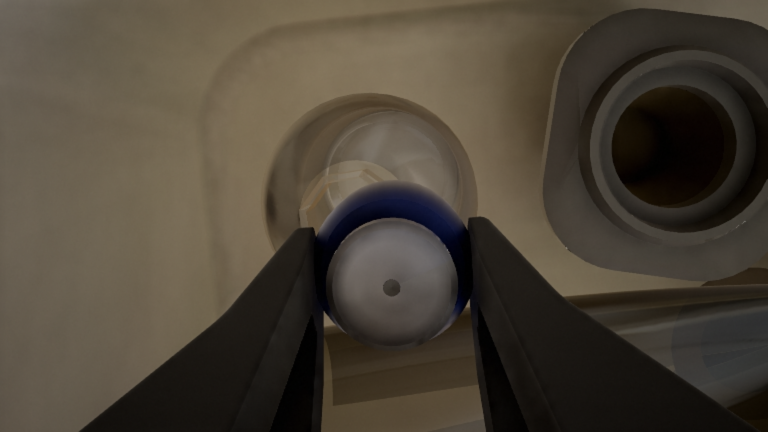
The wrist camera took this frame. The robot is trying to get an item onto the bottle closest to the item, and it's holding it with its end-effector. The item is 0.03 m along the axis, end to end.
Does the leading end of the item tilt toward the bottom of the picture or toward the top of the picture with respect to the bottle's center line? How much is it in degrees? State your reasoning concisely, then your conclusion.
Leading end at (394, 254)
30 mm back along its center line: (391, 287)
If it were straight, that would be at (385, 286)
The difference has a component of 1.6 px toward the bottom of the picture
At about 7.18 px/mm, that's 1.6 / 7.18 = 0.2 mm
Its tail end leans asin(0.2 / 30) = 0° that way
Final answer: 0°
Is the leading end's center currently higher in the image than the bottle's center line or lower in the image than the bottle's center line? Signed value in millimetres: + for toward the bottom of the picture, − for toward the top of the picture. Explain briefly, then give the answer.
Leading end at (394, 254), bottle at (350, 222)
Gap along the axis ≈ 18.1 mm
Pushed straight on, it lands at (397, 241)
Its miss has a component of 18.9 px toward the bottom of the picture
Scale that way ≈ 4.99 px/mm
Offset = 18.9 / 4.99 = 3.8 mm
Final answer: 3.8
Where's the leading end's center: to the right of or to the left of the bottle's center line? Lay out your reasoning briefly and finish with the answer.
Leading end at (394, 254), bottle at (350, 222)
Gap along the axis ≈ 18.1 mm
Pushed straight on, it lands at (397, 241)
Its miss has a component of 46.9 px right
Scale that way ≈ 5.01 px/mm
Offset = 46.9 / 5.01 = 9.4 mm
Final answer: Right
